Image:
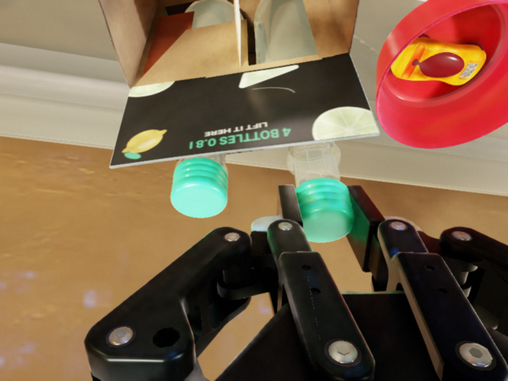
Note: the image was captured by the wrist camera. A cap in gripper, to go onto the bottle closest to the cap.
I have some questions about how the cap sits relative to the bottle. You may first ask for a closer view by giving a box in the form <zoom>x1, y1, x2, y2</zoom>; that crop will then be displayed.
<zoom>260, 150, 360, 250</zoom>
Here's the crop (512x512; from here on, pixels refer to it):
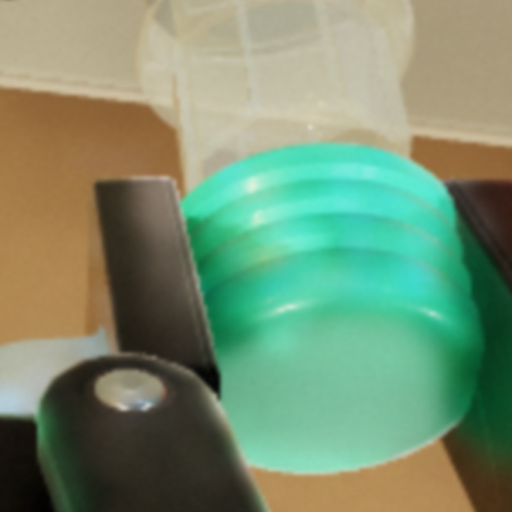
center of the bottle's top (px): (297, 178)
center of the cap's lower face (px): (306, 236)
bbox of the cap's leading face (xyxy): [157, 135, 458, 326]
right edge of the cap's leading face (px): (457, 212)
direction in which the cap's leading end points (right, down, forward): [-0.01, -0.76, 0.65]
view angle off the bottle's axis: 50.0°
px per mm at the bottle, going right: 11.7
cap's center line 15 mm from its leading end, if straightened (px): (331, 378)
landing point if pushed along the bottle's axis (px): (300, 203)
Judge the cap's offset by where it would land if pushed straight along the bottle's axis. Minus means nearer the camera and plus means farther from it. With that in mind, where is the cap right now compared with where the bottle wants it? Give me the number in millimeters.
+3 mm
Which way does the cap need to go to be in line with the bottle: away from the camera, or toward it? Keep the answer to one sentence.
It needs to go toward the camera.
